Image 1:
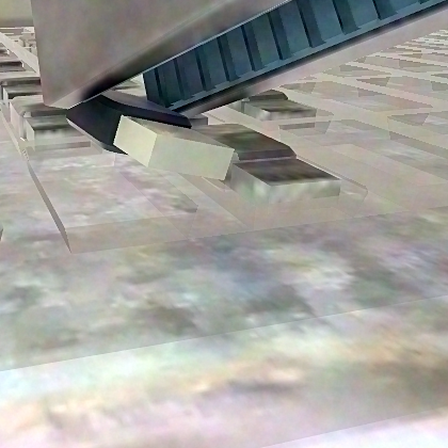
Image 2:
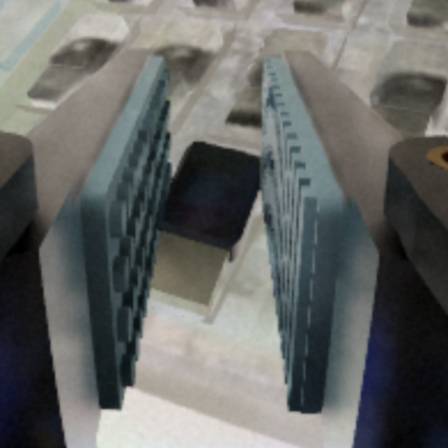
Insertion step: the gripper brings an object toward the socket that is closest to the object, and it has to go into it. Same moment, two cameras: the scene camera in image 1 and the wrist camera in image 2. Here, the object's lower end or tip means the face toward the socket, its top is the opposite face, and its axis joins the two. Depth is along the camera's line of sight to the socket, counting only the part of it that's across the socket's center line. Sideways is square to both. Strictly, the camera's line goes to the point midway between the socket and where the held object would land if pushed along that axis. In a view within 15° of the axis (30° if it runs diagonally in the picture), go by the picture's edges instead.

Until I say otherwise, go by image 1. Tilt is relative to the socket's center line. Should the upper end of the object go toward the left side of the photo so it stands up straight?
Yes
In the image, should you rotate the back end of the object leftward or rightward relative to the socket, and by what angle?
Leftward, 15°
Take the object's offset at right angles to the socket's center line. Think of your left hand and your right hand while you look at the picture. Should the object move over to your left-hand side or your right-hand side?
It should move over to the left-hand side.
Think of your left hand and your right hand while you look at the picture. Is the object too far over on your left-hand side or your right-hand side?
It's too far over on the right-hand side.
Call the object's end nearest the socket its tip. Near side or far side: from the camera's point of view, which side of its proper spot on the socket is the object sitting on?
Near side
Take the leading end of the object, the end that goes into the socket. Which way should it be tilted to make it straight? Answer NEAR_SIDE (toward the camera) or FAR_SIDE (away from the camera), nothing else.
FAR_SIDE
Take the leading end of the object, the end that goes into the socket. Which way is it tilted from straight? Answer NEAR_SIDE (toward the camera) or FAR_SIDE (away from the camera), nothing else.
NEAR_SIDE
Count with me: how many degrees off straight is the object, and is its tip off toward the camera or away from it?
7 degrees, toward the camera.
